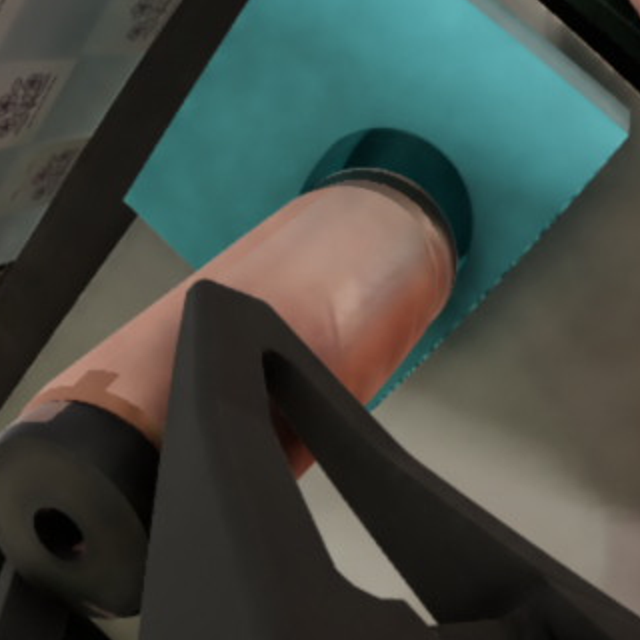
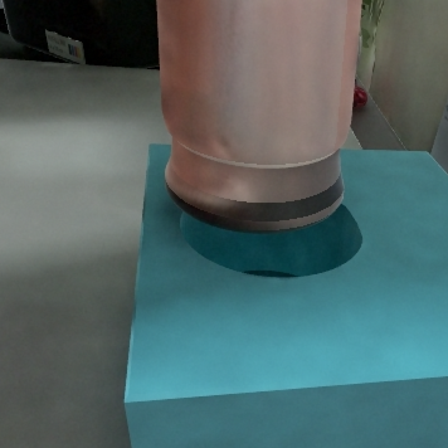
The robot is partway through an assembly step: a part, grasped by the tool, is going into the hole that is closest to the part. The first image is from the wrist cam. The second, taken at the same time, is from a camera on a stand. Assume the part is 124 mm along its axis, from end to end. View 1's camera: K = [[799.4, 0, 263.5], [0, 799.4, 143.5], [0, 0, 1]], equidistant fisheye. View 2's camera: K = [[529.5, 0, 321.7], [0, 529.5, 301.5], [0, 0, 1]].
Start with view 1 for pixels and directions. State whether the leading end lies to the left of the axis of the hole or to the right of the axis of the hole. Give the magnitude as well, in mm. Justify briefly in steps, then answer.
Leading end at (369, 256), hole at (382, 220)
Gap along the axis ≈ 6.5 mm
Pushed straight in, it lands at (377, 249)
Its miss has a component of 3.1 px to the left
Scale that way ≈ 3.64 px/mm
Offset = 3.1 / 3.64 = 0.9 mm
=> Left, 0.9 mm
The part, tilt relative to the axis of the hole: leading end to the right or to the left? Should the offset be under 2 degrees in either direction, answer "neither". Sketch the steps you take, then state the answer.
Leading end at (369, 256)
50 mm back along its center line: (291, 329)
If it were straight, that would be at (287, 329)
The difference has a component of 3.2 px to the right
At about 4.59 px/mm, that's 3.2 / 4.59 = 0.7 mm
Its rear end leans asin(0.7 / 50) = 1° that way, so its leading end points to the left
=> neither
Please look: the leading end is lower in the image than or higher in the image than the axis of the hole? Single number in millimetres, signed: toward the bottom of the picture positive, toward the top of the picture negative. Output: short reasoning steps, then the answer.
Leading end at (369, 256), hole at (382, 220)
Gap along the axis ≈ 6.5 mm
Pushed straight in, it lands at (377, 249)
Its miss has a component of 29.0 px toward the bottom of the picture
Scale that way ≈ 3.63 px/mm
Offset = 29.0 / 3.63 = 8.0 mm
=> +8.0
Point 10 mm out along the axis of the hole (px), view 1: (369, 230)
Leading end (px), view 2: (256, 188)
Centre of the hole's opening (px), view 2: (273, 223)
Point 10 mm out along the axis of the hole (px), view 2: (275, 188)
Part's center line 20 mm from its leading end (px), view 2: (258, 112)
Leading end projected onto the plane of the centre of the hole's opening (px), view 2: (255, 210)
